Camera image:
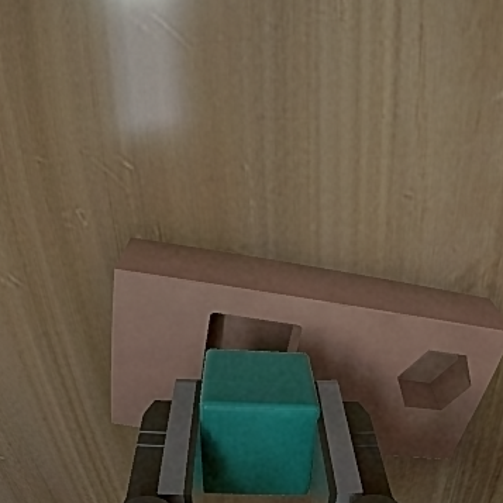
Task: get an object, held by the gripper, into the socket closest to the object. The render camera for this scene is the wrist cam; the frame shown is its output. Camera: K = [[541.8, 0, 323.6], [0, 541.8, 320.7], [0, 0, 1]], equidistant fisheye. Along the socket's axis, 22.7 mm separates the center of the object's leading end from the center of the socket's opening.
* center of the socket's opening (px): (249, 357)
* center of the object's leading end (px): (255, 393)
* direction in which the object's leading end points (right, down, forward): [-0.13, -0.43, 0.89]
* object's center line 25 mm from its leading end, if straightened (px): (255, 462)
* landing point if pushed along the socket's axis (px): (254, 344)

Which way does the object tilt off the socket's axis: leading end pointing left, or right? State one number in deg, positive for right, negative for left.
-1

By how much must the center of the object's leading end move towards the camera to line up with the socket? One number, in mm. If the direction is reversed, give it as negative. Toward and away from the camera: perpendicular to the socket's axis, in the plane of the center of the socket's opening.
-4.6

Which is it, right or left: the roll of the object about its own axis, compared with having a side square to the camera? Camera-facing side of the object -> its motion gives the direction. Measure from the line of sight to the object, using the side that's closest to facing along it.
right

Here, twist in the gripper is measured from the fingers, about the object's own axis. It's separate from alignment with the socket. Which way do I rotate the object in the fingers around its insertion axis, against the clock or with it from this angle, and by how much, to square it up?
Against the clock, 2°

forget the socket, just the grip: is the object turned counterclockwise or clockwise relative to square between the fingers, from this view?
clockwise

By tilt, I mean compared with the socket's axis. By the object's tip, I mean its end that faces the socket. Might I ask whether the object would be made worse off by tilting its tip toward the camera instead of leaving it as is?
No

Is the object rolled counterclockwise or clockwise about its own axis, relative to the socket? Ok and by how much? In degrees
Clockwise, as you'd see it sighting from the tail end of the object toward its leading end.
counterclockwise, 6°
